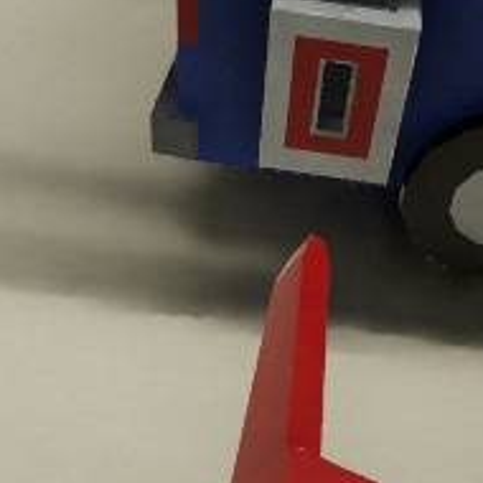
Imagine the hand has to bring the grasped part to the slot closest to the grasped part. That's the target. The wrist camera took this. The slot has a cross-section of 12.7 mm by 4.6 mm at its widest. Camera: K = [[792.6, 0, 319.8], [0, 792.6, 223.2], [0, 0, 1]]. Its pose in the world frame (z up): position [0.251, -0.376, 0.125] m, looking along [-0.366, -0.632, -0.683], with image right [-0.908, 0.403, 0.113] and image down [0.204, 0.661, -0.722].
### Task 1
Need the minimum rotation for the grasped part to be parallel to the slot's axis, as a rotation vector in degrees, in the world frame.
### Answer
[0, 0, 1]

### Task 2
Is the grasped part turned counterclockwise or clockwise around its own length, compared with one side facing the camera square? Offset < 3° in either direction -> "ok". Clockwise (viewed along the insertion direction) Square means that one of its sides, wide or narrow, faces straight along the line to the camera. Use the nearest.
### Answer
Clockwise

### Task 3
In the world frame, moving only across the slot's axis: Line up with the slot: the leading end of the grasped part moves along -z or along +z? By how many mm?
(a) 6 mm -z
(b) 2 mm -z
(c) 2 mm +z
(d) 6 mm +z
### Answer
c

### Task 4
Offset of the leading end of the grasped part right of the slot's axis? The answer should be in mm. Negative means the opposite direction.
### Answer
0

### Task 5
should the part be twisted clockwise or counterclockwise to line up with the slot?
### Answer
counterclockwise

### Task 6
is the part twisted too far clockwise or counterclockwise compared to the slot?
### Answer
clockwise

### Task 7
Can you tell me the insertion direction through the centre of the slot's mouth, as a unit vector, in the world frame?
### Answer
[-0.50, -0.87, 0.00]

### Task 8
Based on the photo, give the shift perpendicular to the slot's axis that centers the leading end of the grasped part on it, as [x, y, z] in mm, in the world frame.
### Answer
[-0.3, 0.2, 1.9]

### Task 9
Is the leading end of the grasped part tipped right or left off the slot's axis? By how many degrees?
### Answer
1° right

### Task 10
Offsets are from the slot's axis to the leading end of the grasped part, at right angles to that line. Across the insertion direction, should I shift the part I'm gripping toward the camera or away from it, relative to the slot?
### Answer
I should shift it toward the camera.

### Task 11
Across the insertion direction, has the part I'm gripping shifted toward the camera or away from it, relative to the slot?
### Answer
It has shifted away from the camera.
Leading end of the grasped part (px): (306,249)
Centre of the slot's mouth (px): (333,100)
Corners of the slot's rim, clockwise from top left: (323,61), (356,66), (344,137), (313,132)
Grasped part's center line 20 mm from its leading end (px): (283,375)
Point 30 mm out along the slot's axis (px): (312,231)
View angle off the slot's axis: 34°
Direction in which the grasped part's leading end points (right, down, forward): [0.11, -0.67, 0.73]
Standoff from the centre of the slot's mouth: 32 mm
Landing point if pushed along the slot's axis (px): (330,110)
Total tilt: 1°
